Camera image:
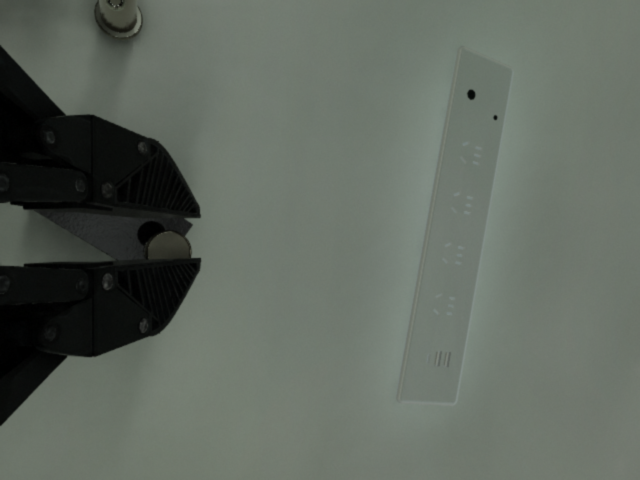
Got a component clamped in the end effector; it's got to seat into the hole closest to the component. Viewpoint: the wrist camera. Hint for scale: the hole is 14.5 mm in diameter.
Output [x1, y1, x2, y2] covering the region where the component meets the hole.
[90, 210, 190, 310]
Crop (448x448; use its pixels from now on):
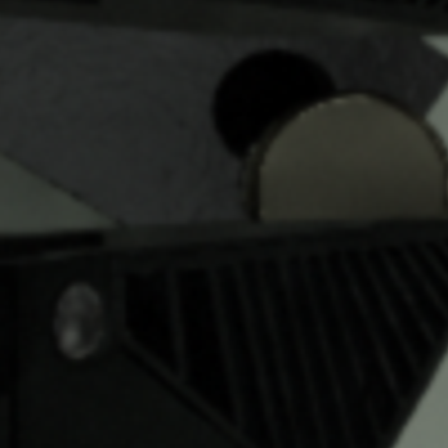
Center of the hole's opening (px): [277, 110]
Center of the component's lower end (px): [299, 184]
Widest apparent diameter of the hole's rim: 129 px
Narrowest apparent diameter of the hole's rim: 121 px
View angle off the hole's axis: 3°
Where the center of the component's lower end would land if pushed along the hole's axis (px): [297, 183]
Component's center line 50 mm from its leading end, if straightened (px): [328, 218]
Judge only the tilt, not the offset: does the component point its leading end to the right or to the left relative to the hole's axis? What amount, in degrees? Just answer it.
Left, 1°
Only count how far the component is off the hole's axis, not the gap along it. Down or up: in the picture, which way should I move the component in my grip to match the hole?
up
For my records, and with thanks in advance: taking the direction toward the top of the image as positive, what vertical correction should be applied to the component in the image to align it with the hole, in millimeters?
+9 mm
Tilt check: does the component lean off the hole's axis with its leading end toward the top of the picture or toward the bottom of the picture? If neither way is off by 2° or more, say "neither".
Down
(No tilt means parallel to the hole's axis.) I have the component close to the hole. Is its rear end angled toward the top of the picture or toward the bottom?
Top
